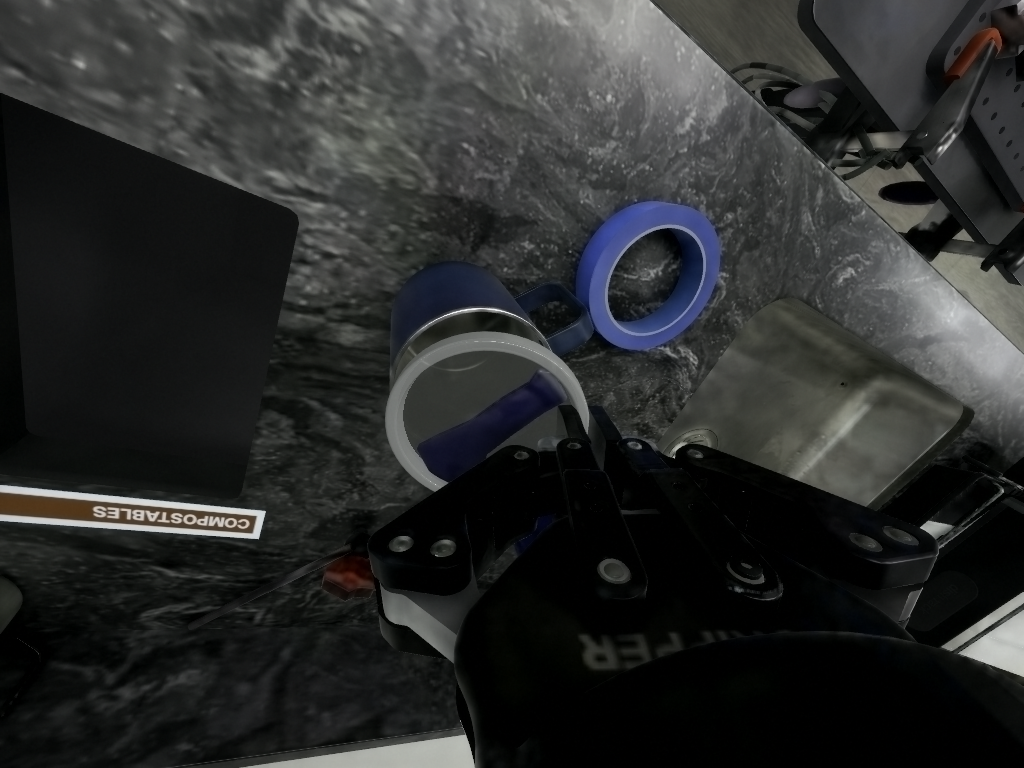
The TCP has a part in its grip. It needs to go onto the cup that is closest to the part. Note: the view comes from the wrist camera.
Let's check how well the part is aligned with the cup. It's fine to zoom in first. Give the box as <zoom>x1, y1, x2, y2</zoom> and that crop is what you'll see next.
<zoom>400, 240, 700, 540</zoom>
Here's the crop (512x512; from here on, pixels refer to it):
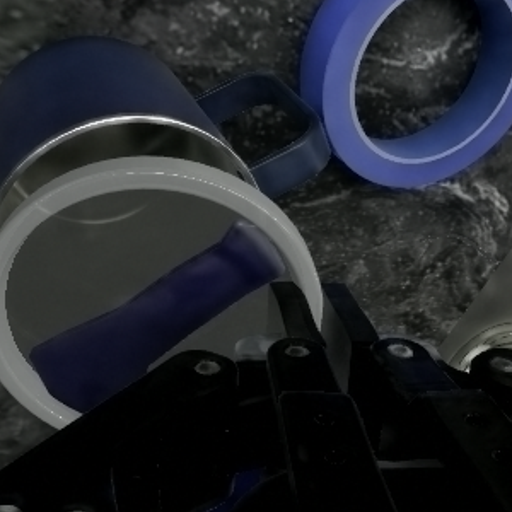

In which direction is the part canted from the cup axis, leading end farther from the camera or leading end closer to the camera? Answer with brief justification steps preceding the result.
Leading end at [151, 311]
10 mm back along its center line: [149, 334]
If it were straight, that would be at [159, 334]
The difference has a component of 2.4 px closer to the camera
At about 2.99 px/mm, that's 2.4 / 2.99 = 0.8 mm
Its back end leans asin(0.8 / 10) = 5° that way, so its leading end points farther from the camera
Answer: Farther

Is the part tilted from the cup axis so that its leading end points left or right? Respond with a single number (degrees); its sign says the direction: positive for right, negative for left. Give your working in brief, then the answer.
Leading end at [151, 311]
10 mm back along its center line: [149, 334]
If it were straight, that would be at [159, 334]
The difference has a component of 8.9 px left
At about 3.91 px/mm, that's 8.9 / 3.91 = 2.3 mm
Its back end leans asin(2.3 / 10) = 13° that way, so its leading end points right
Answer: 13

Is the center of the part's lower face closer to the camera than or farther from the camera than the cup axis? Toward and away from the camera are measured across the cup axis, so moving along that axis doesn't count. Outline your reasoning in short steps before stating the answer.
Leading end at [151, 311], cup at [132, 253]
Gap along the axis ≈ 28.4 mm
Pushed straight on, it lands at [132, 257]
Its miss has a component of 3.3 px farther from the camera
Scale that way ≈ 2.74 px/mm
Offset = 3.3 / 2.74 = 1.2 mm
Answer: Farther

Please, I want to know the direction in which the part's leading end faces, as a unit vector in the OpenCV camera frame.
[-0.01, -0.50, 0.87]

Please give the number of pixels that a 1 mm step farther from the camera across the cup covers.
2.7

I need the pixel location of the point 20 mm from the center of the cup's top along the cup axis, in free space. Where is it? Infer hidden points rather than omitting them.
[144, 290]
